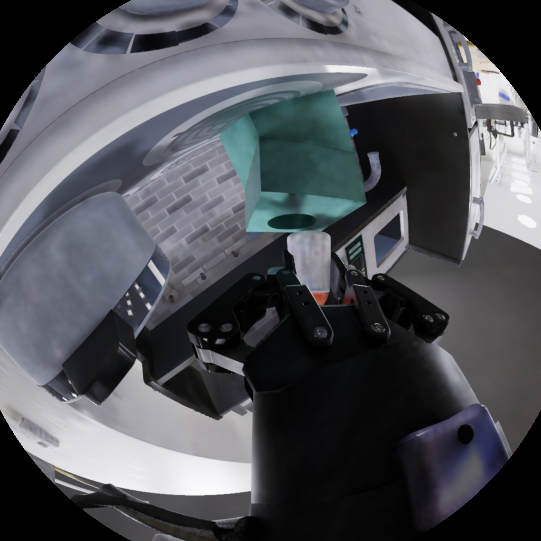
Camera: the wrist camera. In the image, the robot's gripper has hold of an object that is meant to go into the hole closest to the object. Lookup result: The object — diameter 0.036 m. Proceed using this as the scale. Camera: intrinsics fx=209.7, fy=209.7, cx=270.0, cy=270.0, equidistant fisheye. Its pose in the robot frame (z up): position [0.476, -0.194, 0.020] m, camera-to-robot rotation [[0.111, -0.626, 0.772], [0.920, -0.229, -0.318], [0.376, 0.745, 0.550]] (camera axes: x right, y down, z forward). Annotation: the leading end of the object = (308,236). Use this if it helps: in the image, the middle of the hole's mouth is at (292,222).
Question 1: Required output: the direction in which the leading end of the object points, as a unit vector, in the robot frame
[0.72, 0.19, -0.67]

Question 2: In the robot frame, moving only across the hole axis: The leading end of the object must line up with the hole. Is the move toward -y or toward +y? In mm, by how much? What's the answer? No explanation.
-y, 10 mm

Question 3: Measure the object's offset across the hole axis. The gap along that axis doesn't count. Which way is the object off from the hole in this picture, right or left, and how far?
Right, 12 mm

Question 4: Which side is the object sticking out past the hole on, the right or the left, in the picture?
right

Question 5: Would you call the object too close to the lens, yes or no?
No

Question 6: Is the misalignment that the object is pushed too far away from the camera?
Yes

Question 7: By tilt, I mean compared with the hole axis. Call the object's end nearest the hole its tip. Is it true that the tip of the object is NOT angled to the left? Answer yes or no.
yes

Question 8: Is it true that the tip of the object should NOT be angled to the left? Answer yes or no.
no

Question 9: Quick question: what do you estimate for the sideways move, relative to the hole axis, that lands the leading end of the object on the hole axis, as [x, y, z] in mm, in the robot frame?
[-8.1, -10.0, -10.0]

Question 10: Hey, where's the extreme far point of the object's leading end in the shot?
(308,241)

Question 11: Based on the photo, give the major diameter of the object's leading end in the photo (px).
43 px

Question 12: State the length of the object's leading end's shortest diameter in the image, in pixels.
12 px

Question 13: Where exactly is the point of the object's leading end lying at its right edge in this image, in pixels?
(330,235)

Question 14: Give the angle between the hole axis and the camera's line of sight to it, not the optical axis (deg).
72 degrees

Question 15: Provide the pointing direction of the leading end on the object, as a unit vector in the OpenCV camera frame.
[0.01, -0.99, 0.12]

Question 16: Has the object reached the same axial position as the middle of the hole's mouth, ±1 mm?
No

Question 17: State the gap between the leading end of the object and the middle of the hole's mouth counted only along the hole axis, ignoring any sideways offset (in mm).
10 mm

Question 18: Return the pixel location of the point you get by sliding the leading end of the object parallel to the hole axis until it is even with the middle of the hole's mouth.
(307,225)

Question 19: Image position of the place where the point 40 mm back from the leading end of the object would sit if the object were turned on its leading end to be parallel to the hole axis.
(312,285)

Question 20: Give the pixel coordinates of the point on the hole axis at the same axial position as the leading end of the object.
(293,234)

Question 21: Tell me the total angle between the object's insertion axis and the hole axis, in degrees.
4 degrees

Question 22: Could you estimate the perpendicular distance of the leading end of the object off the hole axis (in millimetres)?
16 mm
